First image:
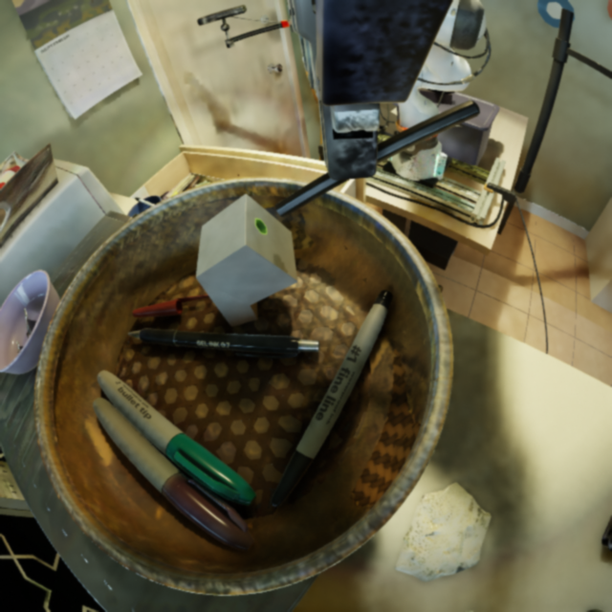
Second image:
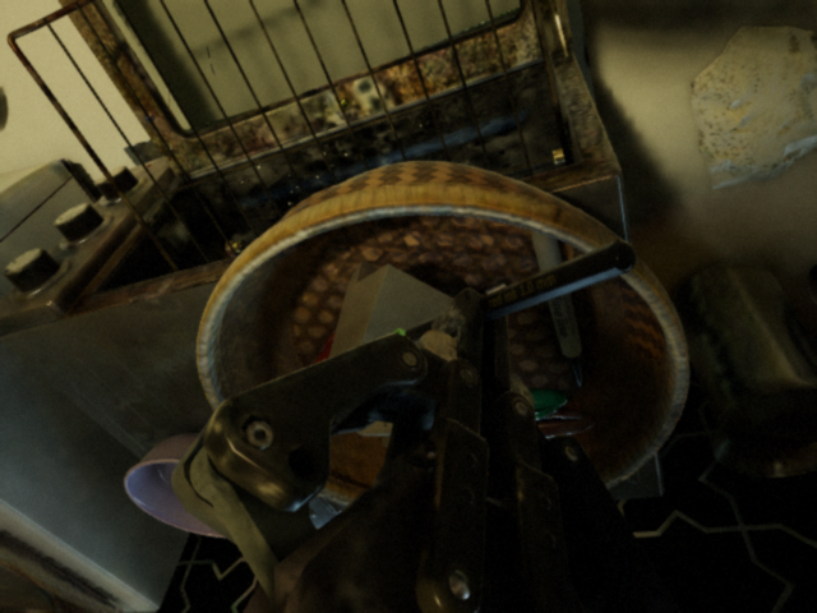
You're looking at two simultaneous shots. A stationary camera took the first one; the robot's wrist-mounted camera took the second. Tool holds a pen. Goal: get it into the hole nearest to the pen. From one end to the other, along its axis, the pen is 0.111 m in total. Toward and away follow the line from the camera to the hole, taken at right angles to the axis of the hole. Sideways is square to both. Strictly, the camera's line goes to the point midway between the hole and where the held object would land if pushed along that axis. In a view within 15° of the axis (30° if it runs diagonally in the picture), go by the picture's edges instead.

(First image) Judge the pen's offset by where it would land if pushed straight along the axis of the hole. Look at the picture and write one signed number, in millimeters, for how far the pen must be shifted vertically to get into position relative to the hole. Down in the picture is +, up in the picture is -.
+2 mm
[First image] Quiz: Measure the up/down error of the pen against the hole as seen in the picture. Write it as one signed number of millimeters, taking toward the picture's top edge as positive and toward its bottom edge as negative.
+2 mm
